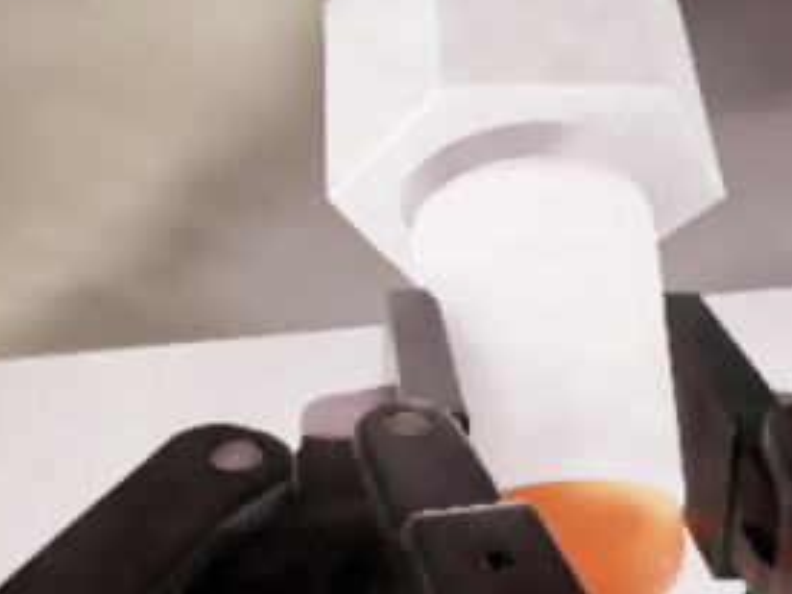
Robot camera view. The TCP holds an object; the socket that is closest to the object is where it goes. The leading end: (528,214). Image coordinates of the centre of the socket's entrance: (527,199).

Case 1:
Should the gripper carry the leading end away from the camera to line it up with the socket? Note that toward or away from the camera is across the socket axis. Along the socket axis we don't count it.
yes

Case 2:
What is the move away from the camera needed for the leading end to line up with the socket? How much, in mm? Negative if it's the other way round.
7.0

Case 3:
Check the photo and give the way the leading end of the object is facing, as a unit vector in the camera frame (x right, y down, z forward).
[-0.01, -0.83, 0.56]

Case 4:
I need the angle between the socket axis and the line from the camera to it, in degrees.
56°

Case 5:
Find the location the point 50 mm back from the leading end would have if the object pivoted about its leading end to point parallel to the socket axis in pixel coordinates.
(572,551)

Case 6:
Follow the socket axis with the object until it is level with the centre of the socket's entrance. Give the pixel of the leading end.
(523,174)
